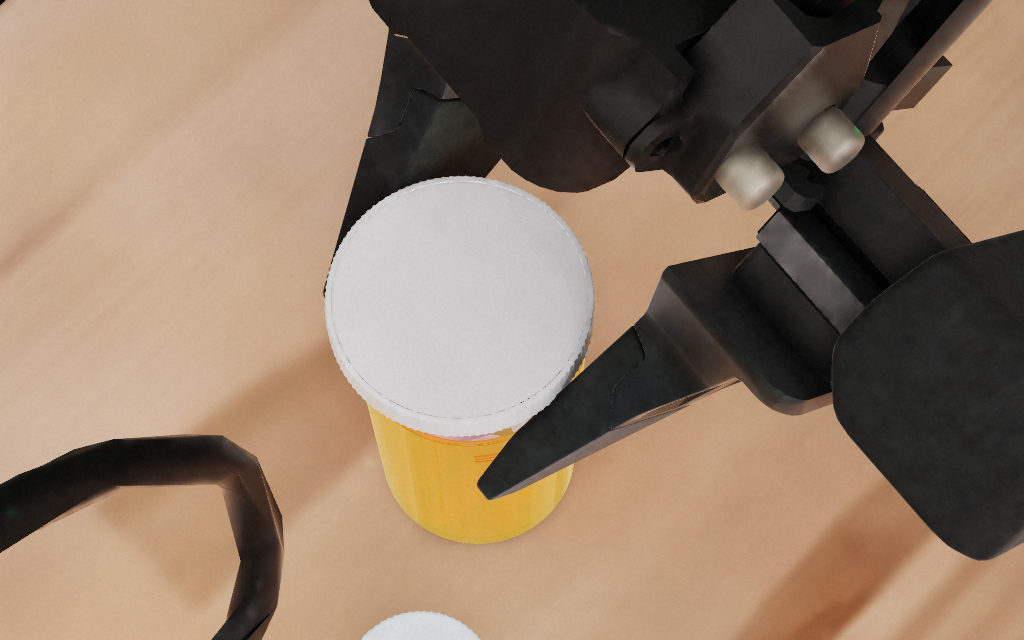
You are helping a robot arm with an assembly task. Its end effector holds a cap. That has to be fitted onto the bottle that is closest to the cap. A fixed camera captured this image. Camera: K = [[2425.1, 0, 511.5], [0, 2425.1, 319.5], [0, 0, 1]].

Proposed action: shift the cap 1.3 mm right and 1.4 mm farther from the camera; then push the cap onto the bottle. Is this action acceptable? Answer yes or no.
Yes. It's already straight, so go ahead.
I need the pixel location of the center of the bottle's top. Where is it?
[470, 335]
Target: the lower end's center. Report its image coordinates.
[460, 311]
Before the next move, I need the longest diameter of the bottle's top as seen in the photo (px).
232
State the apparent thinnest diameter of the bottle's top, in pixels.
213
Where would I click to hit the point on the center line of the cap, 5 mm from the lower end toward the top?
[459, 300]
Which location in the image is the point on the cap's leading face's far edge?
[451, 189]
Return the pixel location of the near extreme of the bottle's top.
[478, 446]
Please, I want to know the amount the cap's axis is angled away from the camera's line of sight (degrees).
22
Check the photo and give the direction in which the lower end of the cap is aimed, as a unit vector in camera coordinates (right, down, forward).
[0.02, 0.37, 0.93]
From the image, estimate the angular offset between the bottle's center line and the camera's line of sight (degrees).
21
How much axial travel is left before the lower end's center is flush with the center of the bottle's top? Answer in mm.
15.4 mm
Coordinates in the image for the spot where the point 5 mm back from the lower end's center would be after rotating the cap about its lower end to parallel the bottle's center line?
[459, 300]
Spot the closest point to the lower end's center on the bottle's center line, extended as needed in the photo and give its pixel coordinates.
[467, 302]
